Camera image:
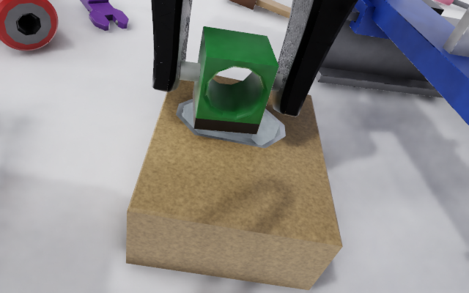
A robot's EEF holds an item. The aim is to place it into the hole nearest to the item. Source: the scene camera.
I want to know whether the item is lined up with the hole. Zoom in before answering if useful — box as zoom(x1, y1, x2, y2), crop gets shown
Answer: zoom(110, 0, 360, 250)
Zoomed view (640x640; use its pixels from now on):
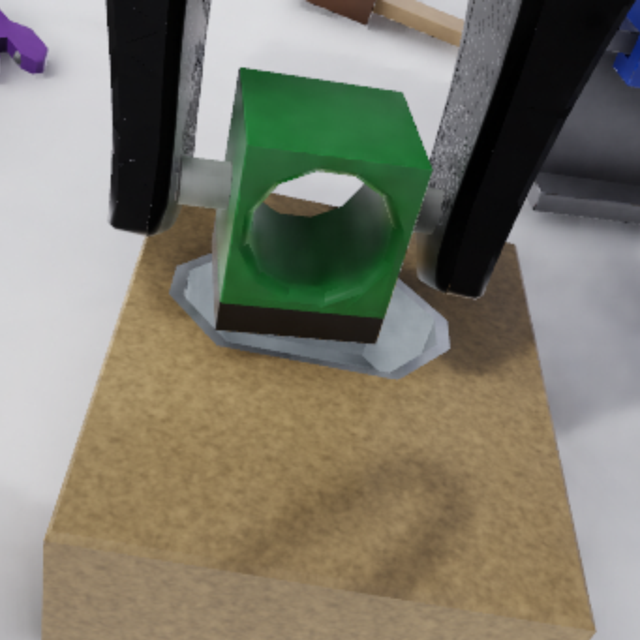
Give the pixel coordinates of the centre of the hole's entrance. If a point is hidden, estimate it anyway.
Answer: (312, 307)
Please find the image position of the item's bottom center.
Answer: (290, 293)
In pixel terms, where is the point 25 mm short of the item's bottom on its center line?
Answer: (328, 133)
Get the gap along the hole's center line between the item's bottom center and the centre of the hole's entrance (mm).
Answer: 3.6 mm
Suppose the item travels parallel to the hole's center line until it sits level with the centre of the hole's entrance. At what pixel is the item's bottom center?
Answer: (285, 312)
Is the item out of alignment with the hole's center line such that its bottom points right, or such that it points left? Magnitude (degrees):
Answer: 0 degrees
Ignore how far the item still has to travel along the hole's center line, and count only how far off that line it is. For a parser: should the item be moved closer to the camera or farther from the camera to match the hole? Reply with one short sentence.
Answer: It should be moved farther from the camera.
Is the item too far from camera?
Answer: No
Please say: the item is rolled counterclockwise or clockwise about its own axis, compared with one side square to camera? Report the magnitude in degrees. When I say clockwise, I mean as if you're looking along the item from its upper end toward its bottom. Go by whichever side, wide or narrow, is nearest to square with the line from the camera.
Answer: Counterclockwise, 13 degrees
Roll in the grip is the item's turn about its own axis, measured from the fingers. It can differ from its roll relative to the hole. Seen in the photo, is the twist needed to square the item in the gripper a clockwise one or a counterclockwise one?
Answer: It's a clockwise twist.
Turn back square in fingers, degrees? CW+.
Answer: +9°
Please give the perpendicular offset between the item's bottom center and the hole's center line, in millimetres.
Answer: 4.6 mm
